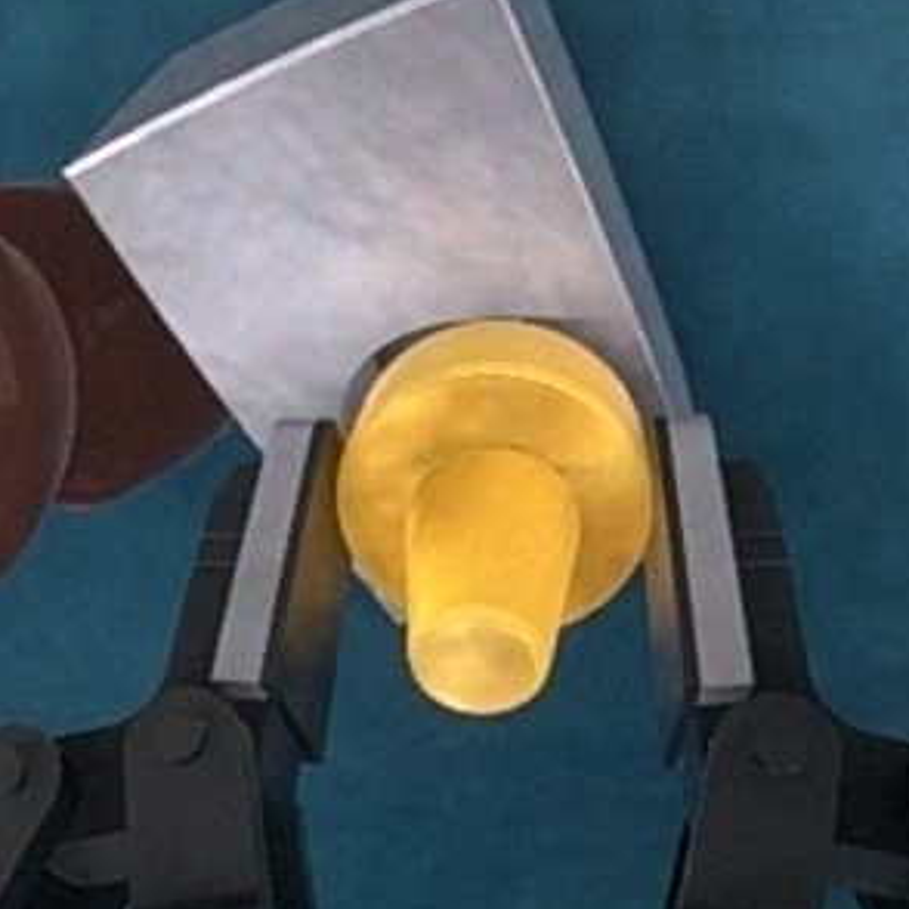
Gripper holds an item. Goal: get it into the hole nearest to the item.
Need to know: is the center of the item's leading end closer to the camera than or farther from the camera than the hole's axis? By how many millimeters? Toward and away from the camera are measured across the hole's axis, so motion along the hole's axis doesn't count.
Closer, 3.9 mm
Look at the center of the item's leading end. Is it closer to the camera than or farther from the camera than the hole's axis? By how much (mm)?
Closer, 3.9 mm
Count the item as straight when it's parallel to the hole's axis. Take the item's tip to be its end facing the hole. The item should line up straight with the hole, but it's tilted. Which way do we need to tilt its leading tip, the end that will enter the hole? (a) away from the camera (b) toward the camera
b
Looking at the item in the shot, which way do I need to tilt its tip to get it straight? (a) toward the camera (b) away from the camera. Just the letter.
a
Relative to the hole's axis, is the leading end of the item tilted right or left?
Right
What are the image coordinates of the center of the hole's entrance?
[474, 433]
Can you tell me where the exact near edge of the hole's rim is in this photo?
[477, 320]
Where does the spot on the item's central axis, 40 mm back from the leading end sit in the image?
[481, 637]
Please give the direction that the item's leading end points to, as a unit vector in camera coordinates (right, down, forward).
[0.01, -0.39, 0.92]
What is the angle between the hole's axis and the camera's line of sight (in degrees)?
41°
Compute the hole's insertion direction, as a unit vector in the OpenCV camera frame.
[-0.02, -0.62, 0.79]
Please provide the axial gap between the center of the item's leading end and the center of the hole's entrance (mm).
8.0 mm
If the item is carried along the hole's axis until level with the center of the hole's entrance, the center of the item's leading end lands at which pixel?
[500, 414]
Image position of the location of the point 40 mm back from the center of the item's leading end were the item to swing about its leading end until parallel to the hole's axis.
[495, 704]
